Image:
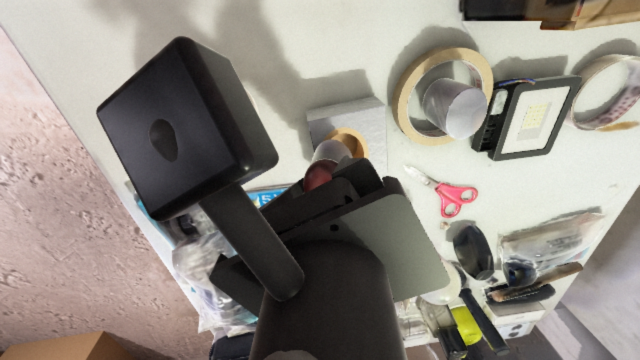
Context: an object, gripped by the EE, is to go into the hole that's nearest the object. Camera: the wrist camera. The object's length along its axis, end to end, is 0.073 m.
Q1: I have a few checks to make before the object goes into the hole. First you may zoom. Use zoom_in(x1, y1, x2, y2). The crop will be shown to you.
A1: zoom_in(260, 120, 390, 250)
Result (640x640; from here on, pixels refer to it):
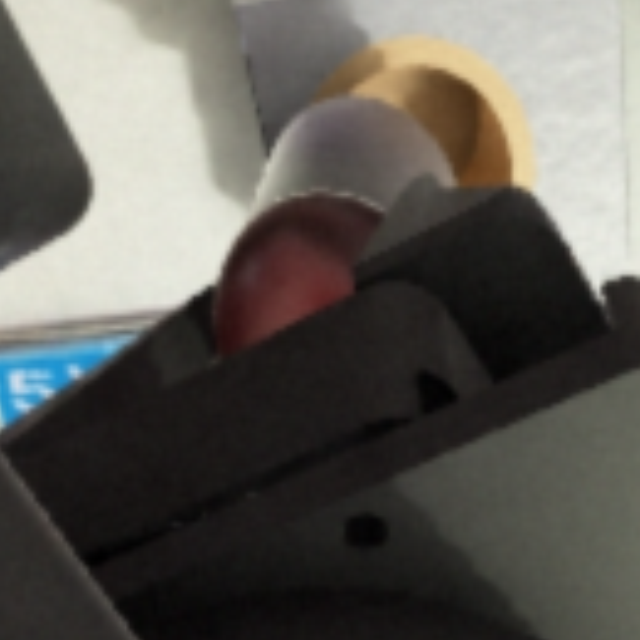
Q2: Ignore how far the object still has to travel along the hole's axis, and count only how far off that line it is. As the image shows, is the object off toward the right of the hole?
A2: No
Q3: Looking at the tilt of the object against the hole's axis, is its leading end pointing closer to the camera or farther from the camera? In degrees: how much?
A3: farther, 14°
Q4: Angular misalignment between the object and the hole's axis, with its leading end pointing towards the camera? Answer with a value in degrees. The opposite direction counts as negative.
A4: -14
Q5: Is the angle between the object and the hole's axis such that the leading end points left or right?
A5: right
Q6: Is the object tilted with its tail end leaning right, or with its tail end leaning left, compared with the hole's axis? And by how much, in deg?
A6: left, 8°
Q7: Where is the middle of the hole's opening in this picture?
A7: (415, 179)
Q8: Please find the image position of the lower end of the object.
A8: (361, 217)
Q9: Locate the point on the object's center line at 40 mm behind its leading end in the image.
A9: (344, 287)
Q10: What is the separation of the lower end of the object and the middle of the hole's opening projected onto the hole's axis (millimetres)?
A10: 15 mm
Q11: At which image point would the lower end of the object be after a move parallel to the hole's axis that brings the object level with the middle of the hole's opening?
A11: (351, 182)
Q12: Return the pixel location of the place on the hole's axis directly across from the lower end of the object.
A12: (429, 213)
